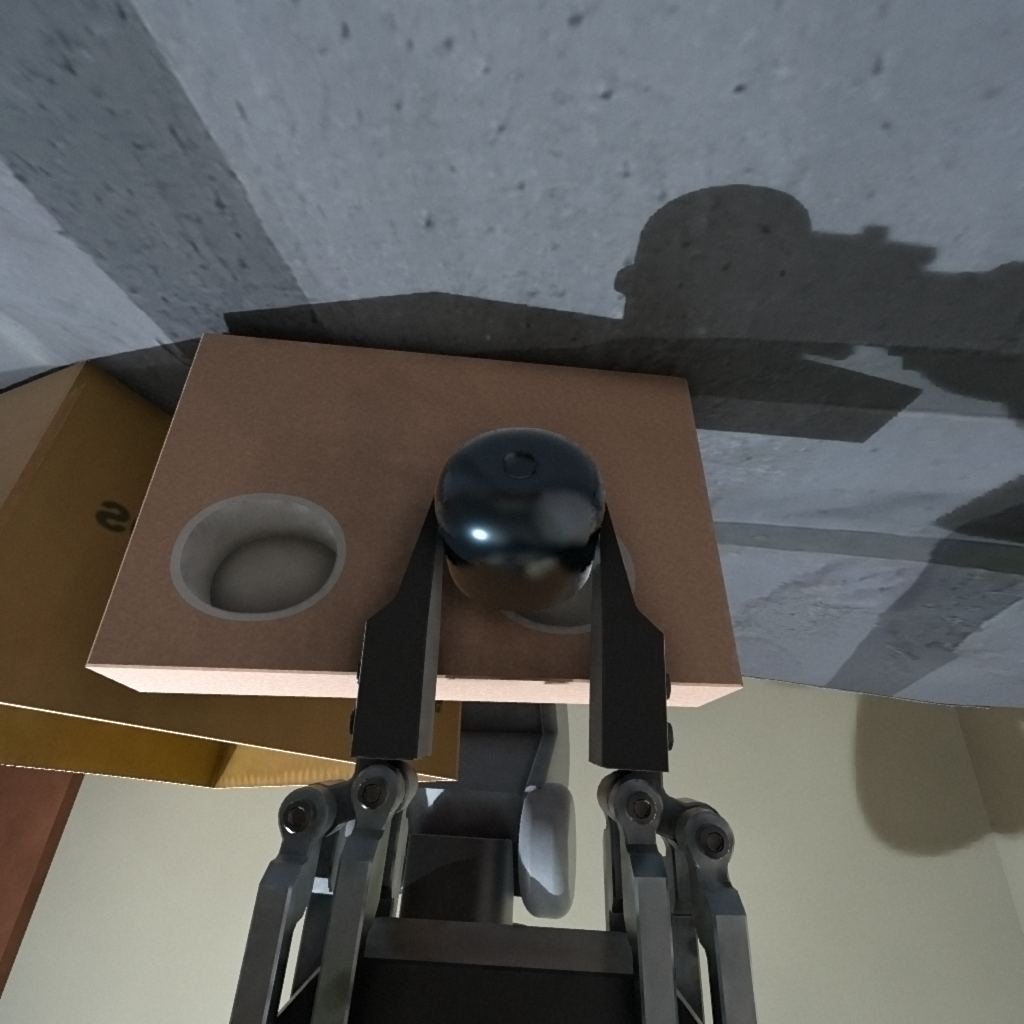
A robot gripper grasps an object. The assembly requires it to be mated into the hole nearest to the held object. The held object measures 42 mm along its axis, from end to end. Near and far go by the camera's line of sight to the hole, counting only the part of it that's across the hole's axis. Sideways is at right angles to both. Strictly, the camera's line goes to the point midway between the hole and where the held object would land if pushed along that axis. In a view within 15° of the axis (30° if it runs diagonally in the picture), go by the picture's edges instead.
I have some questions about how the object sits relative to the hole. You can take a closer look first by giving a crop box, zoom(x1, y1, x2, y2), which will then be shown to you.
zoom(330, 330, 740, 740)
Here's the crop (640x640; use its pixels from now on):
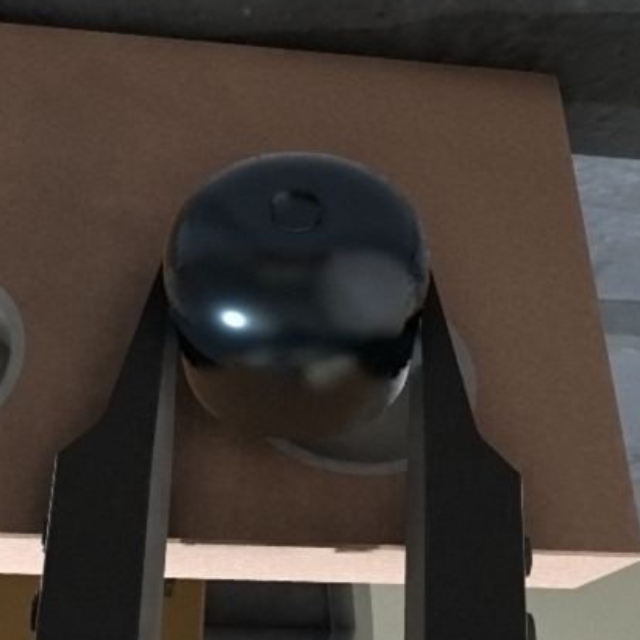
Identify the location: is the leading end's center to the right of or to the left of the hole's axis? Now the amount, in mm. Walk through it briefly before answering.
Leading end at (296, 350), hole at (357, 373)
Gap along the axis ≈ 7.7 mm
Pushed straight in, it lands at (290, 368)
Its miss has a component of 64.3 px left
Scale that way ≈ 5.78 px/mm
Offset = 64.3 / 5.78 = 11.1 mm
Answer: 11.1 mm left
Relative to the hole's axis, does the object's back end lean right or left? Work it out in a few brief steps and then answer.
Leading end at (296, 350)
30 mm back along its center line: (296, 257)
If it were straight, that would be at (327, 260)
The difference has a component of 29.4 px left
At about 7.32 px/mm, that's 29.4 / 7.32 = 4.0 mm
Its back end leans asin(4.0 / 30) = 8° that way, so its leading end points right
Answer: Left
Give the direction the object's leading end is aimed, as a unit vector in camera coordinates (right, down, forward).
[0.01, 0.49, 0.87]
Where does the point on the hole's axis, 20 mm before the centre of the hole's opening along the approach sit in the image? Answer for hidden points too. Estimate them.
(383, 324)
